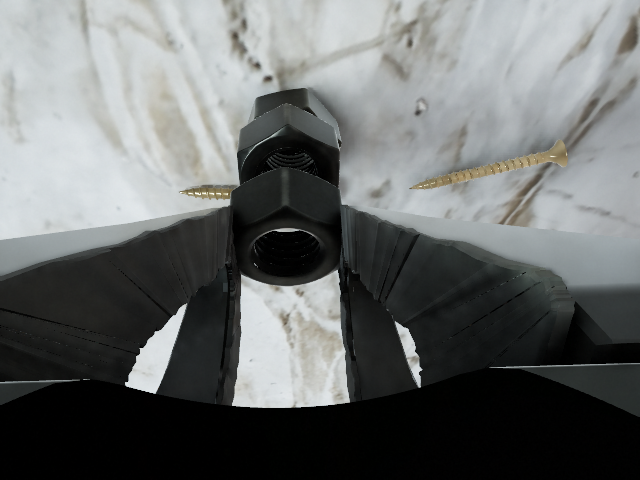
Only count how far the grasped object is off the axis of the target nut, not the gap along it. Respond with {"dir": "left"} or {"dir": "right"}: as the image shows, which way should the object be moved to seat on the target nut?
{"dir": "right"}
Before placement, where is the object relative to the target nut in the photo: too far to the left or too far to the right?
It's too far to the left.
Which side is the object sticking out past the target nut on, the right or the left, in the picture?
left
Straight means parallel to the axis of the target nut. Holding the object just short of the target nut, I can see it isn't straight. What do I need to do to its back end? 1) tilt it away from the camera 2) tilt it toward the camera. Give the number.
2
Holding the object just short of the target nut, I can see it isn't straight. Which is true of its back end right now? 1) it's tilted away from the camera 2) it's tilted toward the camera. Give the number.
1
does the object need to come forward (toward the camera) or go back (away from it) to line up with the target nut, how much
forward, 2.6 mm
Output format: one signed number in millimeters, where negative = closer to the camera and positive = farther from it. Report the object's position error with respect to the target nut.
2.6
